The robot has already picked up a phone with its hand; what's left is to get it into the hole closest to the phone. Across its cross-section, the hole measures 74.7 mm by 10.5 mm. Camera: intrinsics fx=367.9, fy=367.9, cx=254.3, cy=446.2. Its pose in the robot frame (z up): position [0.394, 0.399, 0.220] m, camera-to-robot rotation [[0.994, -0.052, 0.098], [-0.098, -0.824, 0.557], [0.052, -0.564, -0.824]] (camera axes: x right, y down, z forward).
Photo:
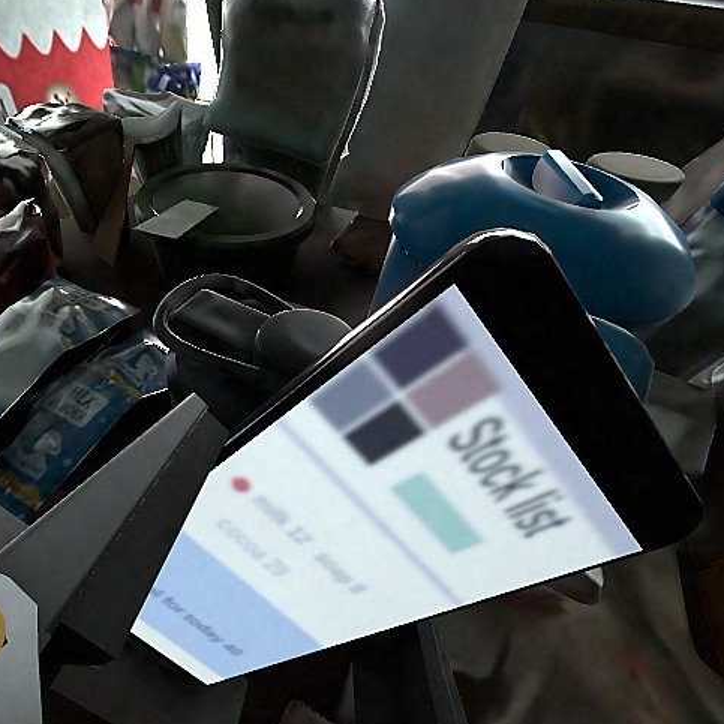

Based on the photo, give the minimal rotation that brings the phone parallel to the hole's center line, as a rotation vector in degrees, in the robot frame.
[2, -2, -2]
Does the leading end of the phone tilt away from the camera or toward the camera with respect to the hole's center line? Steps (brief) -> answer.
If it were straight, the phone would be seen about 29° from end-on
It's seen about 32° from end-on
Its tail end leans 32 - 29 = 3° away from the camera, so its leading end points toward the camera
Answer: Toward
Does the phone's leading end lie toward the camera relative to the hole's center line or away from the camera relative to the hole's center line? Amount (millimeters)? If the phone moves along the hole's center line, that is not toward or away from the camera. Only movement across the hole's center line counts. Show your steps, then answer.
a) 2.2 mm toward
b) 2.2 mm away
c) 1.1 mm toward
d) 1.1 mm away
Leading end at (137, 630), hole at (138, 630)
Gap along the axis ≈ 3.3 mm
Pushed straight in, it lands at (133, 632)
Its miss has a component of 5.5 px toward the camera
Scale that way ≈ 2.48 px/mm
Offset = 5.5 / 2.48 = 2.2 mm
Answer: a
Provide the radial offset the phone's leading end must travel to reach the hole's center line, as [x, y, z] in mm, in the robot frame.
[1.6, 0.7, -1.4]
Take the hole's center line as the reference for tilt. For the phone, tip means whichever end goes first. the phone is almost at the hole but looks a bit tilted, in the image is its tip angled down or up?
its tip is angled down.
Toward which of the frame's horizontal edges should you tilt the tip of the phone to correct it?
Toward the top edge
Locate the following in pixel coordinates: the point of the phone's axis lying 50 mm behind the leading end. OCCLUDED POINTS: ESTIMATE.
(221, 588)
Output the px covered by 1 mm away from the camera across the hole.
2.5
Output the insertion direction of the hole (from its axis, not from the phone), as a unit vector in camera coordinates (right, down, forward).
[-0.67, 0.49, 0.56]
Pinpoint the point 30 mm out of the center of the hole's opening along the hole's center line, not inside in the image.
(181, 612)
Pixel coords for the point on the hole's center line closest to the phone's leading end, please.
(142, 629)
